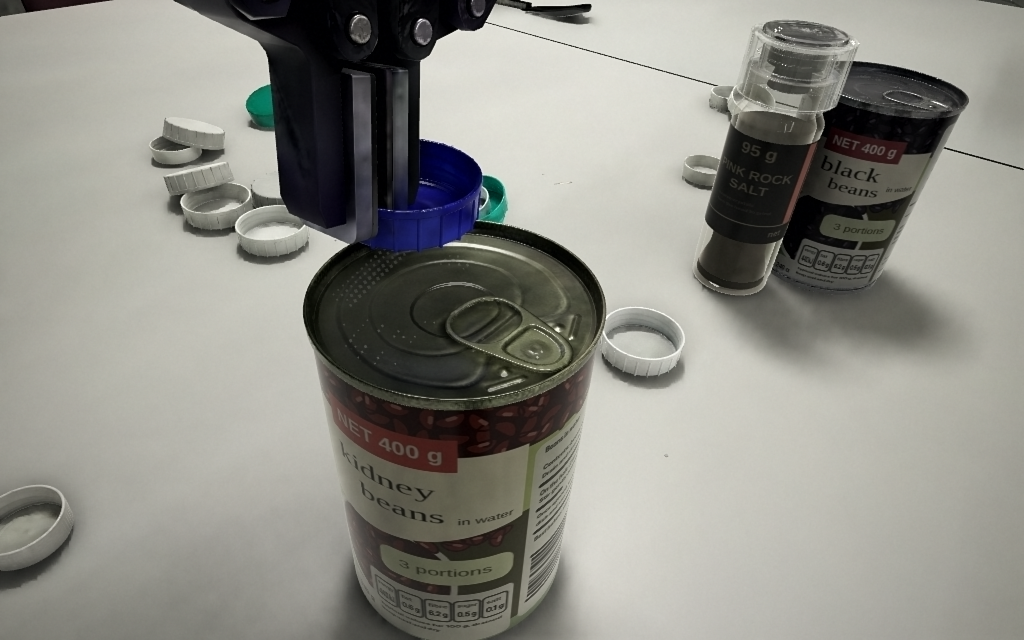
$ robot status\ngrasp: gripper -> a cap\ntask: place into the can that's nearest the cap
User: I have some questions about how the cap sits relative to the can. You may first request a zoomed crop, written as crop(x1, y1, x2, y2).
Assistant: crop(110, 0, 710, 600)
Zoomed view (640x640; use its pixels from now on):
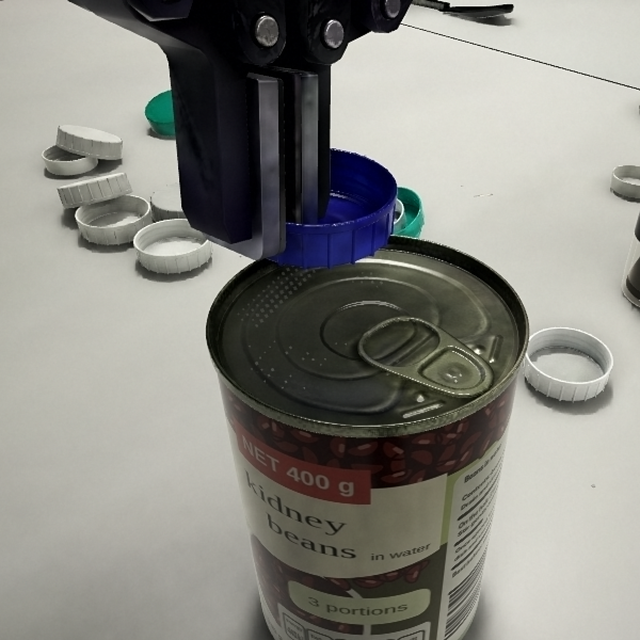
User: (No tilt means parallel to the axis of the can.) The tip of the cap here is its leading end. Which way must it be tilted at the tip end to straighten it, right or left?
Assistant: right
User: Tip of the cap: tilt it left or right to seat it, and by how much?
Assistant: Right by 2°
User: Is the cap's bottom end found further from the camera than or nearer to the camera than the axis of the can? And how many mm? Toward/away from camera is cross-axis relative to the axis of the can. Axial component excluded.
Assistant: further, 21.8 mm
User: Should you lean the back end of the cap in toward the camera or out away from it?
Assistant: away
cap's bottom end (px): (314, 226)
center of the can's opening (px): (370, 312)
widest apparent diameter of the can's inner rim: 314 px
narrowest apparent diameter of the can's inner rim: 189 px
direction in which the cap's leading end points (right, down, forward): [-0.09, 0.76, 0.64]
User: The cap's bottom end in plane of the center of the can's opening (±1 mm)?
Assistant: no
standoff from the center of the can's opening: 11.1 mm
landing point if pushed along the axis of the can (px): (316, 264)
